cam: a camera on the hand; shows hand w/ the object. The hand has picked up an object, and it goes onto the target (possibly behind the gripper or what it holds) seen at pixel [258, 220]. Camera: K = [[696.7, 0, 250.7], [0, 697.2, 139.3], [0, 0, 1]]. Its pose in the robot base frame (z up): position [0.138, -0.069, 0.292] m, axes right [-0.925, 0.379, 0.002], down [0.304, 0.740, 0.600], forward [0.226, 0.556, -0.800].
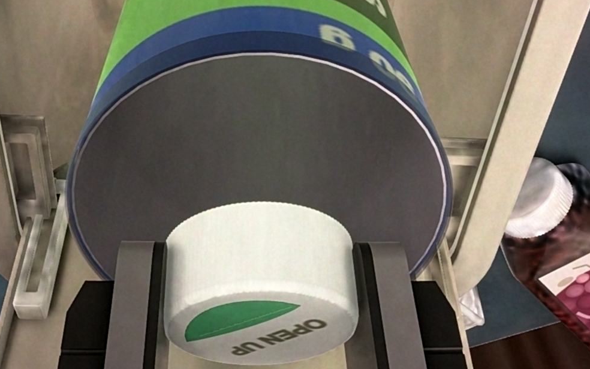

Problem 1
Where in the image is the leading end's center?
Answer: (258, 251)
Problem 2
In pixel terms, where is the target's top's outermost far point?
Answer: (260, 341)
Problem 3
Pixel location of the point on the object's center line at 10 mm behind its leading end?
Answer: (260, 308)
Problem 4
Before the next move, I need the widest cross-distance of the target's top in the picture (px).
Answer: 390
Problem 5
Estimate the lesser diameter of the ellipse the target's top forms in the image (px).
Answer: 289
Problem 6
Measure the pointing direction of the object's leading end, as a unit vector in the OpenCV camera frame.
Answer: [-0.02, -0.79, 0.61]
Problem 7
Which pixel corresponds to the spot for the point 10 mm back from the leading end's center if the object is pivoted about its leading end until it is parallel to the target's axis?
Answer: (258, 298)
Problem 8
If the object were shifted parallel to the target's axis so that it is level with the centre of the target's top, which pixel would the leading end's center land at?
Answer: (257, 220)
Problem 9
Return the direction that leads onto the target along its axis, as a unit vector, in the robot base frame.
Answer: [0.00, 0.00, -1.00]
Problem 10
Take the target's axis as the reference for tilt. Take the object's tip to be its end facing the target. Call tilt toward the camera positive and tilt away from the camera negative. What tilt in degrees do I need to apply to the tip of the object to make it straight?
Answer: -15°
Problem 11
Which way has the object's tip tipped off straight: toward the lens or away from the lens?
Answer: Toward the lens, by 15°.
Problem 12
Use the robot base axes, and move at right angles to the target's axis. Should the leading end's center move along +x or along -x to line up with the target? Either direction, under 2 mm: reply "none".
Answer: none
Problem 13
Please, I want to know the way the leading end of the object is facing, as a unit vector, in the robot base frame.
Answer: [-0.08, -0.25, -0.96]
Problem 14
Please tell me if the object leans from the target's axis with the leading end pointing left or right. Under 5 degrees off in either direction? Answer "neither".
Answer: neither
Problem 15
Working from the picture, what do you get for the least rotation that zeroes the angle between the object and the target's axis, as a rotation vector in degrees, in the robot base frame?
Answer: [15, -5, 0]
